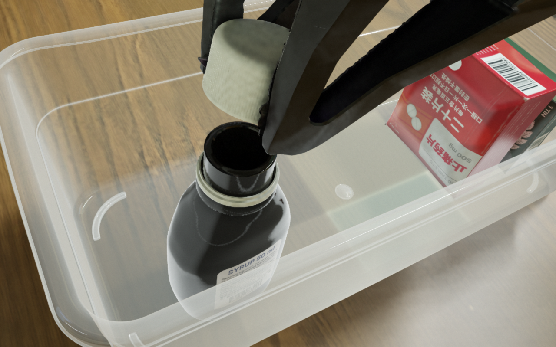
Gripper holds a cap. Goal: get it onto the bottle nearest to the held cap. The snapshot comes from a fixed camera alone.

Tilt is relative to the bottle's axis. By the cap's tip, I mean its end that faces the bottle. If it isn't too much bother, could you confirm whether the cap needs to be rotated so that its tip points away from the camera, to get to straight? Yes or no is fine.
Yes

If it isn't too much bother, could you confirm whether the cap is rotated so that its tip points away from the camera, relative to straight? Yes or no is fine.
No

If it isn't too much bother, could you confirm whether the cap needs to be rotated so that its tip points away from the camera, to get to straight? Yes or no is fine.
Yes

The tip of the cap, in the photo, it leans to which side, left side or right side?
left

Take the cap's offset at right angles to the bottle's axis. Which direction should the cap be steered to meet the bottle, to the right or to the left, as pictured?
It should be steered to the left.

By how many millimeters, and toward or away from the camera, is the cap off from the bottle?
2.8 mm toward the camera.
